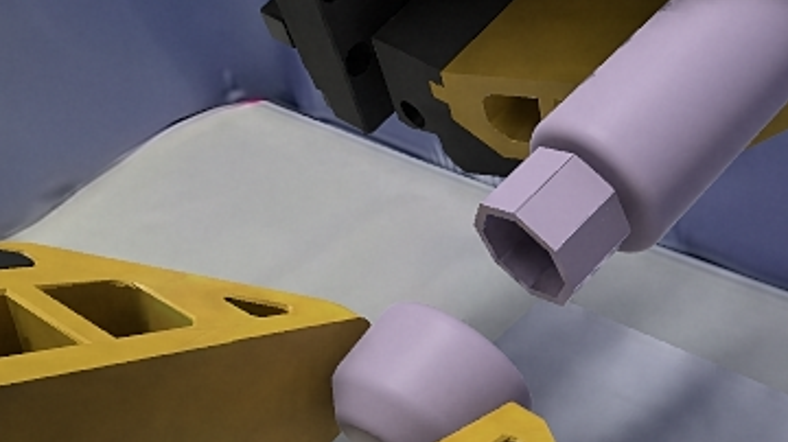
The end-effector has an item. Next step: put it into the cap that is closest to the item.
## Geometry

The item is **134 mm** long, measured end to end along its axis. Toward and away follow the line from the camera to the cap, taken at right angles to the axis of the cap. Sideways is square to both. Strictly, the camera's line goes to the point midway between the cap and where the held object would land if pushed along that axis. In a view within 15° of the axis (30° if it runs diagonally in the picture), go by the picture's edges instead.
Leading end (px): (522, 256)
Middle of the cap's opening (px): (464, 356)
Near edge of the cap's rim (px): (481, 335)
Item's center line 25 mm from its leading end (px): (644, 134)
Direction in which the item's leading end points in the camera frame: [-0.64, 0.70, -0.32]
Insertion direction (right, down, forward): [-0.54, 0.76, -0.38]
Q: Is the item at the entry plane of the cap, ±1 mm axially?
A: No
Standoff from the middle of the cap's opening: 14.7 mm
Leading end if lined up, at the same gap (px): (530, 270)
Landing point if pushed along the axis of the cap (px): (454, 343)
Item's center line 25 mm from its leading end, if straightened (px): (624, 126)
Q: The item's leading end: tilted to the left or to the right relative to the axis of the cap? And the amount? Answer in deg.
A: 6° left
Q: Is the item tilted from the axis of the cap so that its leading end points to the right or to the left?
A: Left
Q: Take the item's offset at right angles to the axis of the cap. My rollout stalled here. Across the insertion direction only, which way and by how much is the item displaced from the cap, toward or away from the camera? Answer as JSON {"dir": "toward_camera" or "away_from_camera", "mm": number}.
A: {"dir": "toward_camera", "mm": 1.7}
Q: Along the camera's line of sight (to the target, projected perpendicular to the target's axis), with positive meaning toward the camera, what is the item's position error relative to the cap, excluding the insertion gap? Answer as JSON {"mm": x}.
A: {"mm": 1.7}
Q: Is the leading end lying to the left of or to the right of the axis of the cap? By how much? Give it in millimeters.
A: 1.9 mm left
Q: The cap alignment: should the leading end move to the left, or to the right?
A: Right
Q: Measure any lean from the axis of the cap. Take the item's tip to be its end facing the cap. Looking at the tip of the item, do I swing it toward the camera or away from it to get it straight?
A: Toward
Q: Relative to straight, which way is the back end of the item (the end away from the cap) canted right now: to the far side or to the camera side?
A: Camera side
